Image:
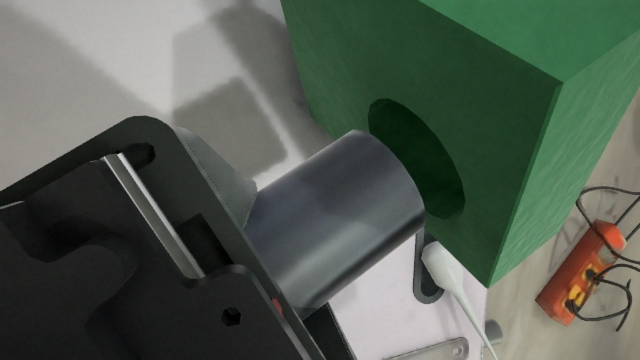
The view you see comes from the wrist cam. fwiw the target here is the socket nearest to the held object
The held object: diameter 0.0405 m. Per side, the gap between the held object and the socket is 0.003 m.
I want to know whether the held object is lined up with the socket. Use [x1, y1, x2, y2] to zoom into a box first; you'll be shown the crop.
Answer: [200, 0, 540, 340]
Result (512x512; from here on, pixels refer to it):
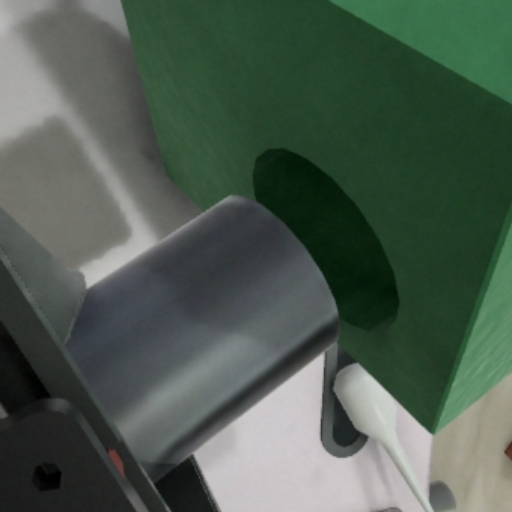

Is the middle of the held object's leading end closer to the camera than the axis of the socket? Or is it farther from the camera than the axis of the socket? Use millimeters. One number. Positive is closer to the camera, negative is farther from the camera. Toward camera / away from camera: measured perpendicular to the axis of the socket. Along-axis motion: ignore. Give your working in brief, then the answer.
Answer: Leading end at x=275, y=273, socket at x=319, y=242
Gap along the axis ≈ 9.6 mm
Pushed straight in, it lands at x=308, y=250
Its miss has a component of 13.4 px farther from the camera
Scale that way ≈ 1.8 px/mm
Offset = 13.4 / 1.8 = 7.4 mm
=> -7.4

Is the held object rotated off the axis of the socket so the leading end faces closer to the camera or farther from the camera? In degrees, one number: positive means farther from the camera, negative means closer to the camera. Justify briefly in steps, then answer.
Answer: If it were straight, the held object would be seen about 71° from end-on
It's seen about 68° from end-on
Its back end leans 71 - 68 = 3° closer to the camera, so its leading end points farther from the camera
=> 3

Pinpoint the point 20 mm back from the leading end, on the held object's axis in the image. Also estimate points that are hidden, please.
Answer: x=205, y=322

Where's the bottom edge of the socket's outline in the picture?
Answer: x=382, y=332

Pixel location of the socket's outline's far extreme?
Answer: x=287, y=264

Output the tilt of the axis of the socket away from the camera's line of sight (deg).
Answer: 66

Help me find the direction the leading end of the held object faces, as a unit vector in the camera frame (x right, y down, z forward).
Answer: [0.80, -0.54, 0.26]

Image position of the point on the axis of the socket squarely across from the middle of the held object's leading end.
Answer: x=285, y=266
